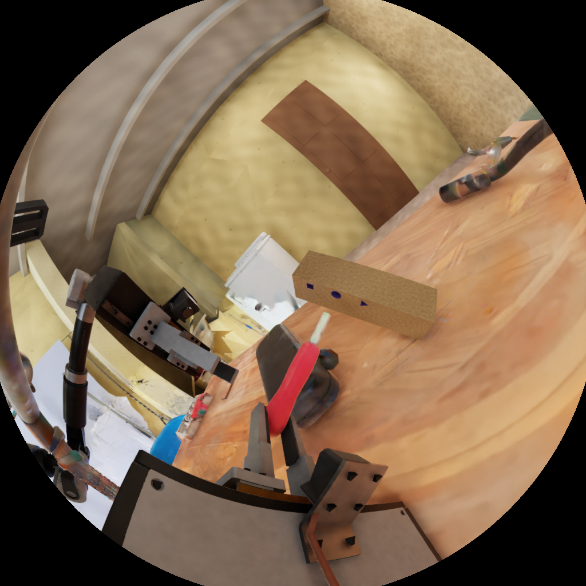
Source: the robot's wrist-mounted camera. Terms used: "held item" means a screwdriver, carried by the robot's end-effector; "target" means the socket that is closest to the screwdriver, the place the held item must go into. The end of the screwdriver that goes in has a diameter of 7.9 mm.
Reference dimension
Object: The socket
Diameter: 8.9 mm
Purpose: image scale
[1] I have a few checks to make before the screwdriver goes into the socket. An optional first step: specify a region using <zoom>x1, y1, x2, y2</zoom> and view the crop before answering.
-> <zoom>280, 270, 380, 370</zoom>
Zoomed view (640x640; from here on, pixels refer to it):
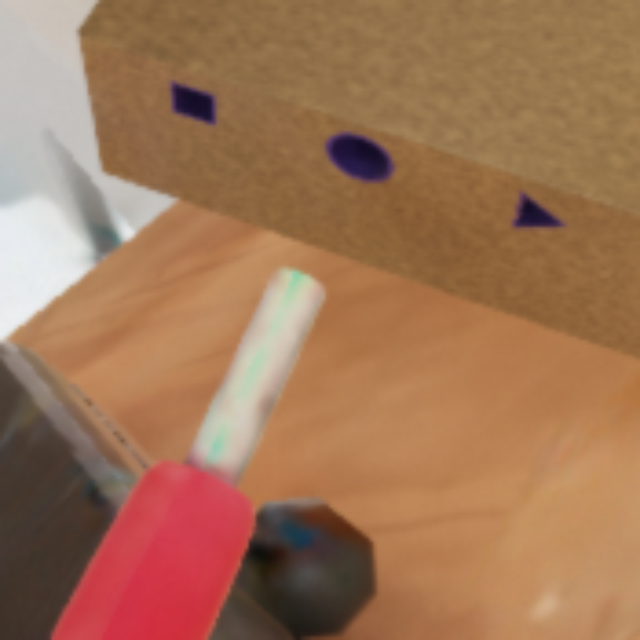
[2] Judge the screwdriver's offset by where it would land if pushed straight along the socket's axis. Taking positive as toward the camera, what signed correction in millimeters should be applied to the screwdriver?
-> +3.8 mm
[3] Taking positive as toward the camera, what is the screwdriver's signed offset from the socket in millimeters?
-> -3.8 mm
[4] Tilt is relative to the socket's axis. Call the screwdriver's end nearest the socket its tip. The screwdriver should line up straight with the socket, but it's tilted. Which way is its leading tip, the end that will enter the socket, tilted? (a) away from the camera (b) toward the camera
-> b
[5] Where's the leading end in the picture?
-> (300,282)
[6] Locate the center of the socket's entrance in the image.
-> (359,157)
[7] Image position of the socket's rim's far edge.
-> (351,174)
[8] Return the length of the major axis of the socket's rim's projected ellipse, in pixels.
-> 62 px
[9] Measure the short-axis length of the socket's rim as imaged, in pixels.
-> 36 px
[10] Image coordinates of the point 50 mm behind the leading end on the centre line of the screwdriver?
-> (138,614)
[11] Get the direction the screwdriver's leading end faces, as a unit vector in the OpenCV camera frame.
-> [0.45, -0.80, 0.39]
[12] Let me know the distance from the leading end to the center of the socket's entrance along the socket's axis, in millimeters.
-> 20.4 mm
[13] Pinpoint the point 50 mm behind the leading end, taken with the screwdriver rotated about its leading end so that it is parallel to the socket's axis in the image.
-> (136,602)
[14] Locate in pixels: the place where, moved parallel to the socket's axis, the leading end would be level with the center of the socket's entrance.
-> (353,171)
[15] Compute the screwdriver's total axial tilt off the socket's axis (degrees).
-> 8.1 deg
